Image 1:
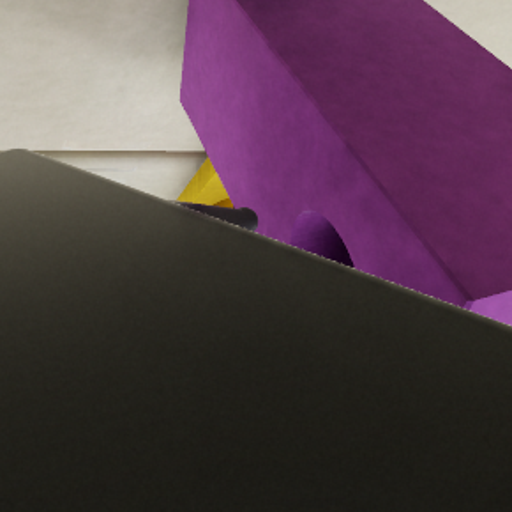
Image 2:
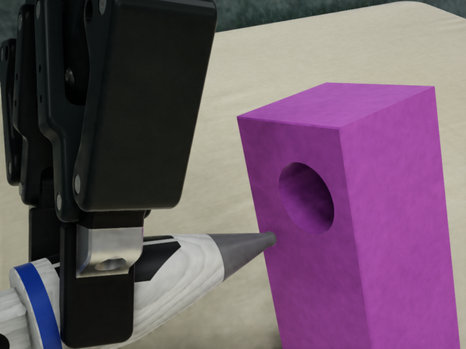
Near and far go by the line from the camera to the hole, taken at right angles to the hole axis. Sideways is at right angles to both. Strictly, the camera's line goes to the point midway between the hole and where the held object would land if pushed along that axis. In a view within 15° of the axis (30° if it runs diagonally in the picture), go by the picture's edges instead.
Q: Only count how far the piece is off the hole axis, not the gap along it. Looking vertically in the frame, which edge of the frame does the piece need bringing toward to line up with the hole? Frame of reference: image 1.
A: The bottom edge

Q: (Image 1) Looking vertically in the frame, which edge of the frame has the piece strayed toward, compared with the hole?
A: The top edge

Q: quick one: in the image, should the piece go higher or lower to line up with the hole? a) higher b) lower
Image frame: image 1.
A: b

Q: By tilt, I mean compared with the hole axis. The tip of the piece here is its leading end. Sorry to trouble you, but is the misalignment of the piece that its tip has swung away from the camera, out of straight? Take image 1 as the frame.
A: Yes

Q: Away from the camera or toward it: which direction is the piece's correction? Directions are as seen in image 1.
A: Toward the camera.
